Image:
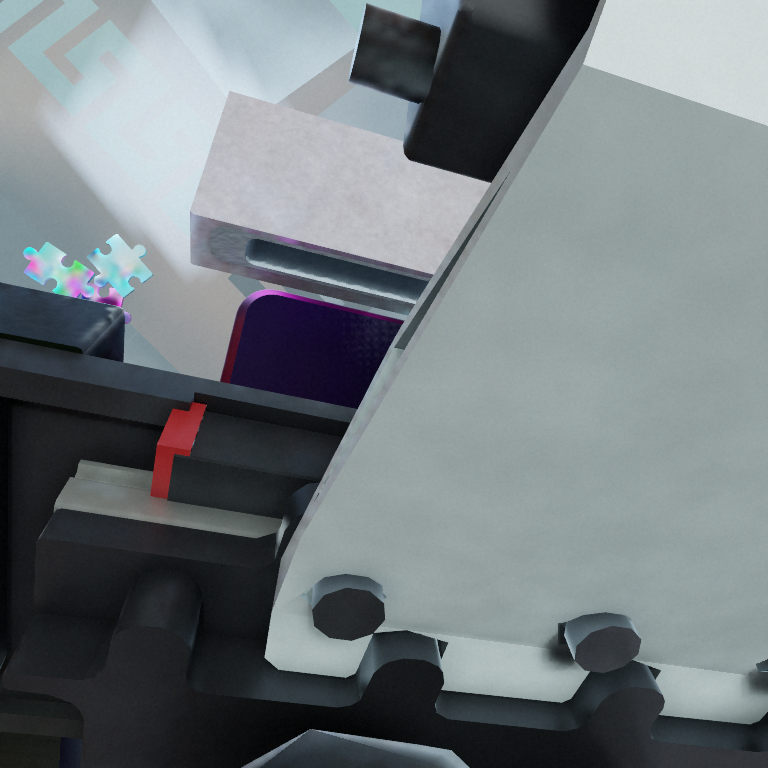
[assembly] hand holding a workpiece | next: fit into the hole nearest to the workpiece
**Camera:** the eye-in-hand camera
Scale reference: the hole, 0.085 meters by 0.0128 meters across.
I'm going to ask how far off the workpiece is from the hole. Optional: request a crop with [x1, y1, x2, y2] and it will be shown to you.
[130, 130, 580, 580]
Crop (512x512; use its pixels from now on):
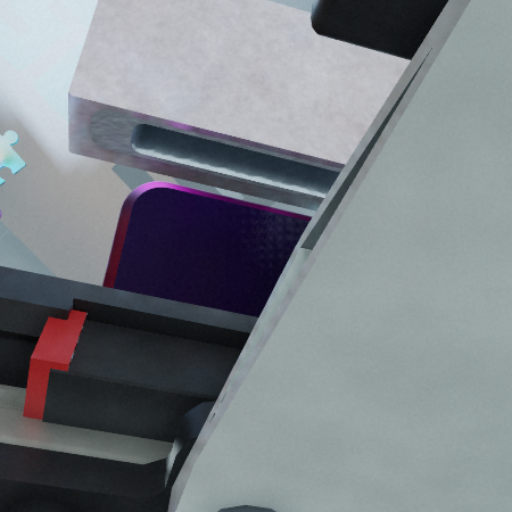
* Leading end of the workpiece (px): (271, 210)
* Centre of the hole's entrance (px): (285, 174)
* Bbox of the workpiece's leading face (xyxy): [150, 176, 388, 241]
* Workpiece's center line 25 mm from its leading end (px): (259, 290)
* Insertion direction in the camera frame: [0.10, -0.87, 0.48]
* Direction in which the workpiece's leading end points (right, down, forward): [0.13, -0.92, 0.37]
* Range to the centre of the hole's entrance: 19.9 cm
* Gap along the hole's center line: 4.2 mm
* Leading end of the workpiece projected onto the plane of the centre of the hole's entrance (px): (273, 199)
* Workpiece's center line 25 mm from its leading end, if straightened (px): (262, 286)
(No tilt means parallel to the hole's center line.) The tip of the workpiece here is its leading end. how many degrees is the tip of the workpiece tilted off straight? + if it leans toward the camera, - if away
+7°
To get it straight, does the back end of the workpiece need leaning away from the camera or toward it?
Toward the camera
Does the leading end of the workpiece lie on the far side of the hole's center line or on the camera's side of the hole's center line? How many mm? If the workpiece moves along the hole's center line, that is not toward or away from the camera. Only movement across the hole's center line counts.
Far side, 12.4 mm
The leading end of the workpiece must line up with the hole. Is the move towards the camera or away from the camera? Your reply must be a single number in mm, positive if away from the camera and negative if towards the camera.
-12.4
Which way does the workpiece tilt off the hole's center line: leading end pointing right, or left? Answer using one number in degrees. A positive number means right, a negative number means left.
1
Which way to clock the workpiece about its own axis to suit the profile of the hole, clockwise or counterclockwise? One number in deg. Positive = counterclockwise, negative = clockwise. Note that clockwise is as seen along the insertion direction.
0
